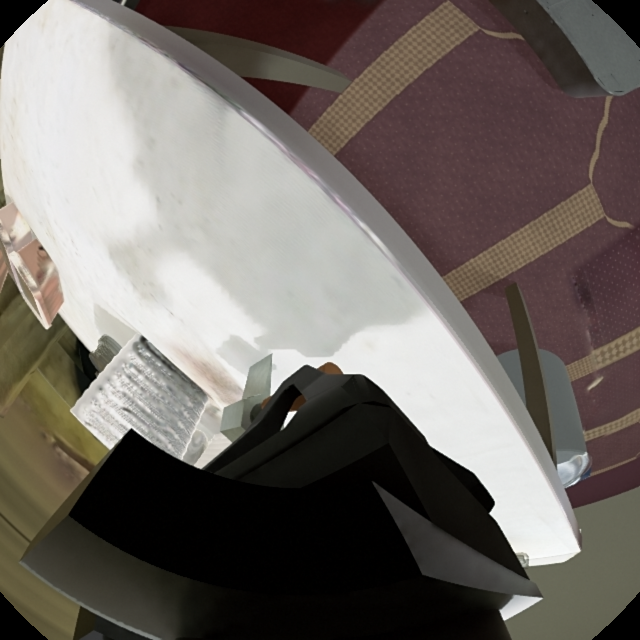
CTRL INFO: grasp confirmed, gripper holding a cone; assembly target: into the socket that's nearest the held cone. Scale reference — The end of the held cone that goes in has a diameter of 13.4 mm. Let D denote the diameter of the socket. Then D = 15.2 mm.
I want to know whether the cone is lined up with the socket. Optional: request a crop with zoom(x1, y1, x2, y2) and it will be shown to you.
zoom(220, 340, 320, 440)
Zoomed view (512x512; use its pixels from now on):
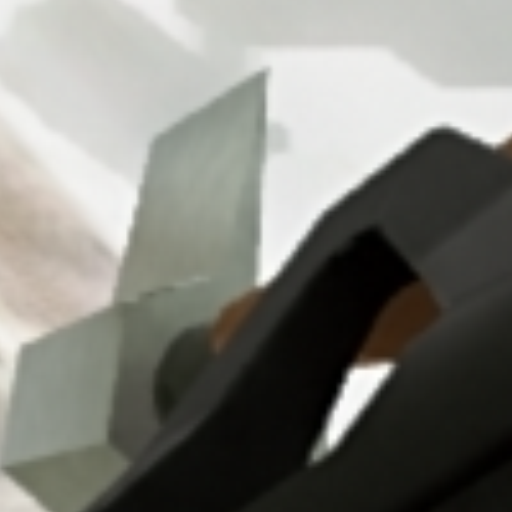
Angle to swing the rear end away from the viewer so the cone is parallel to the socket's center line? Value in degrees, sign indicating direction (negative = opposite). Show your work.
Leading end at (236, 345)
20 mm back along its center line: (401, 288)
If it were straight, that would be at (357, 304)
The difference has a component of 52.3 px away from the viewer
At about 9.84 px/mm, that's 52.3 / 9.84 = 5.3 mm
Its rear end leans asin(5.3 / 20) = 15° that way, so its leading end points toward the viewer
Answer: -15
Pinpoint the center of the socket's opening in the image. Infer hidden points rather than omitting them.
(227, 399)
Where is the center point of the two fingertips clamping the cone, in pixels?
(474, 235)
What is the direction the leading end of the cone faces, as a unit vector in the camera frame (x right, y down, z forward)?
[-0.79, 0.41, 0.45]
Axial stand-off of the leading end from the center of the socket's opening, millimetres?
5.1 mm
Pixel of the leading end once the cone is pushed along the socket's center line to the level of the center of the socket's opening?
(210, 354)
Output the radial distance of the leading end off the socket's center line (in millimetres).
4.5 mm
